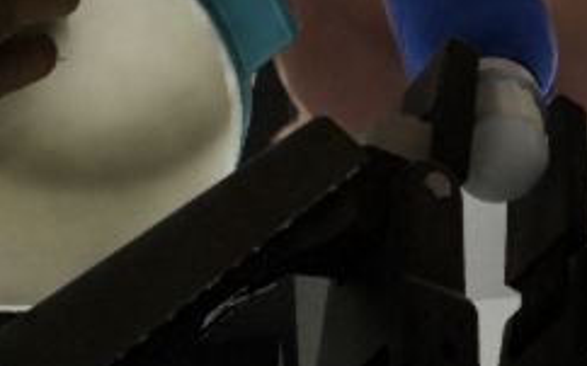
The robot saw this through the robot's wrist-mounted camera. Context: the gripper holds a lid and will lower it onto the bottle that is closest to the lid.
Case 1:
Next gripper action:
Tilt the lid's rear end 2° right and 6° away from the camera, pivoting on its leading end. Move the lid 4 mm right. Then guide it straight on.
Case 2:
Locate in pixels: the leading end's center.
x=488, y=108
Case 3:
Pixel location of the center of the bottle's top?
x=500, y=93
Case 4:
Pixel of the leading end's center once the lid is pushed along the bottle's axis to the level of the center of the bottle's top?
x=484, y=98
